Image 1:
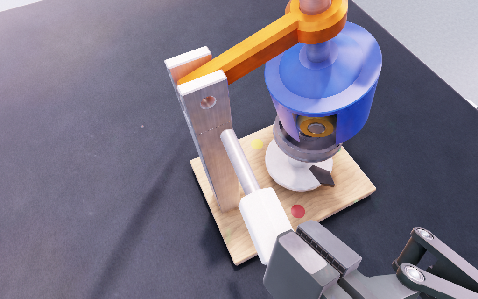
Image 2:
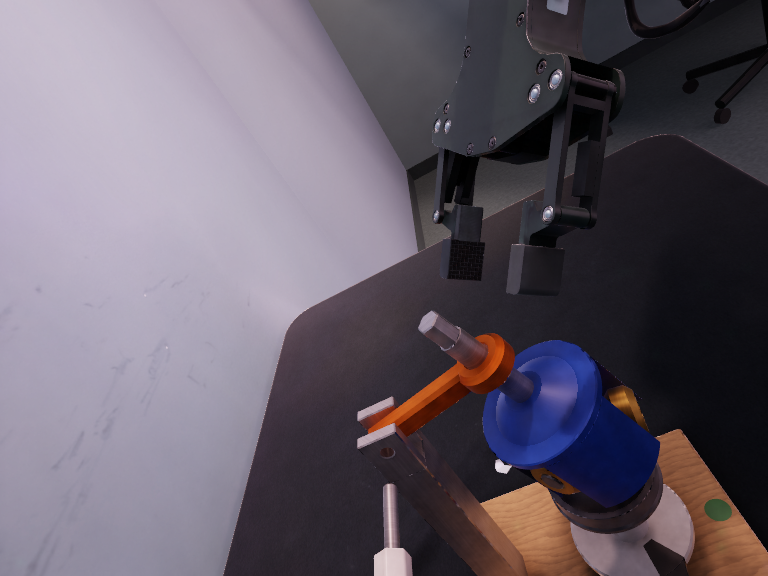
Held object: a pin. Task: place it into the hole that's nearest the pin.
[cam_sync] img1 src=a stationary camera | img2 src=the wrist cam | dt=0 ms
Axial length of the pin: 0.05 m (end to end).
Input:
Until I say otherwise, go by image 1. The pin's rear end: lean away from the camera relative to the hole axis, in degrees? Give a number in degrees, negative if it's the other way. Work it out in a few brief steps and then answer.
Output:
If it were straight, the pin would be seen about 58° from end-on
It's seen about 62° from end-on
Its rear end leans 62 - 58 = 4° further from the camera, so its leading end points nearer to the camera
Answer: 4

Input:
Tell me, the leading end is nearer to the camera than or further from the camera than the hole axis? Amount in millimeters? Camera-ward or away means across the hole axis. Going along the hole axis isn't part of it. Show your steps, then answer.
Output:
Image 1: leading end at (226, 132), hole at (208, 102)
Image 2: leading end at (389, 486), hole at (387, 452)
Let g be the gap along the axis, d the offset away from image 1's camera, and s the offset to the right in image 1
s ≈ 0.7 mm
In image 1 it looks 13.5 mm out along the axis: 0.77 g + 0.63 d = 13.5
In image 2 it looks 0.5 mm across the axis (right is positive): 0.63 d + 0.77 s = 0.5
Solving: g = 17.6 mm, d = -0.1 mm
Answer: nearer, 0.1 mm
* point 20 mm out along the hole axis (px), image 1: (227, 137)
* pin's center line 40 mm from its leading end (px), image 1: (269, 227)
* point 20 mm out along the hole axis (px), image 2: (388, 491)
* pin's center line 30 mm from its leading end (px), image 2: (392, 560)
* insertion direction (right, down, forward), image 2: [-0.03, -0.54, 0.84]
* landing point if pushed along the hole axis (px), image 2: (388, 452)
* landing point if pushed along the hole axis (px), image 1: (209, 101)

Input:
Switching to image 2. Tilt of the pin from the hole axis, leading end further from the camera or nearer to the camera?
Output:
nearer

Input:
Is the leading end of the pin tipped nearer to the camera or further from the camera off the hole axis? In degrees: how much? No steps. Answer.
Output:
nearer, 5 degrees
